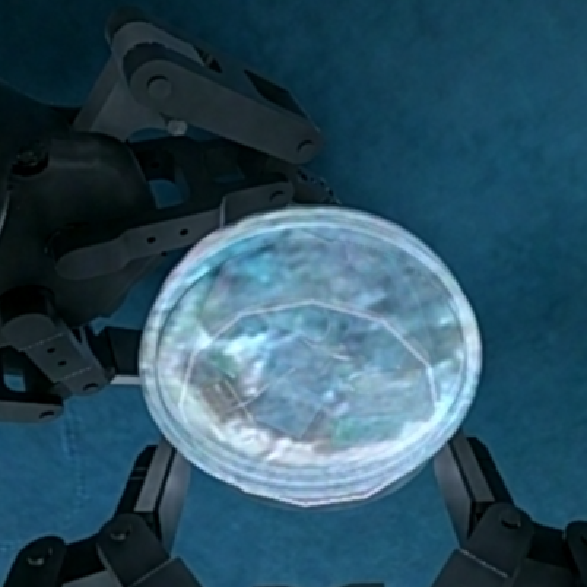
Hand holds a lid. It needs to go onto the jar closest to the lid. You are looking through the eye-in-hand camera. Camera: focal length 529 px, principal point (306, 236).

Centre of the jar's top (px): (308, 413)
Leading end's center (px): (310, 353)
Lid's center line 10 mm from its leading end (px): (311, 374)
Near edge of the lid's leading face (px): (318, 204)
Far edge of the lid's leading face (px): (304, 469)
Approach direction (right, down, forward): [0.04, -0.41, 0.91]
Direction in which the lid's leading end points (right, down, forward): [-0.02, -0.42, 0.91]
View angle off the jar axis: 42.5 degrees
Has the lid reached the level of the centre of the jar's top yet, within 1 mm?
No
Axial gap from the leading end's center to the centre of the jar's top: 8.6 mm
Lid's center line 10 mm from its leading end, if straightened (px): (309, 374)
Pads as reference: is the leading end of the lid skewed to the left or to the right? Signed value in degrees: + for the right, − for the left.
-0.1
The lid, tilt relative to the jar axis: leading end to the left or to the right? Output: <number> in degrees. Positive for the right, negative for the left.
-3.6
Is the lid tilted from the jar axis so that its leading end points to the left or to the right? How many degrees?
Left, 3.6 degrees
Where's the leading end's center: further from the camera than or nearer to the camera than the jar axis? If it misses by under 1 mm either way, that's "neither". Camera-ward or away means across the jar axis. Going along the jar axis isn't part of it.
Nearer
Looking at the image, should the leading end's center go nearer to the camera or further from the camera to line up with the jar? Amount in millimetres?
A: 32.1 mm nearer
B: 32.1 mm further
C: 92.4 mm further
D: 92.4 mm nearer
B
